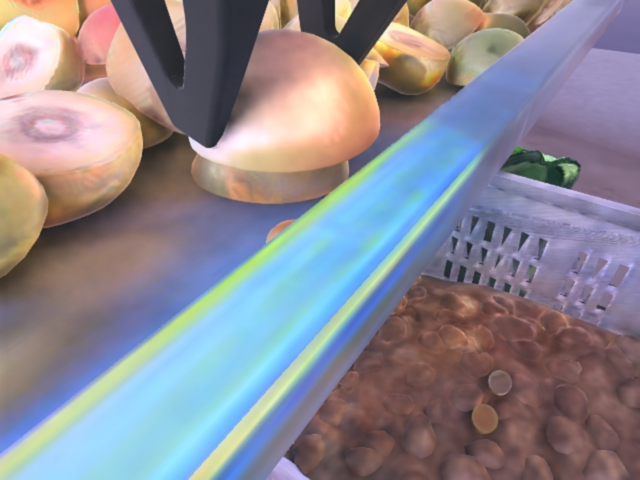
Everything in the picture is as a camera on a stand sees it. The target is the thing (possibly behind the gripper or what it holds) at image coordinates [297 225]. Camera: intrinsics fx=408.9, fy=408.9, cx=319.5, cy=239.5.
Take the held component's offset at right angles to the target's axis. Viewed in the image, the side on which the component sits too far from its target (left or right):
Left
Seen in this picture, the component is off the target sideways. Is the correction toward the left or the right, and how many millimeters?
Toward the right, 1.3 mm
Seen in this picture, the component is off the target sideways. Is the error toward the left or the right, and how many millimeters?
Toward the left, 1.3 mm
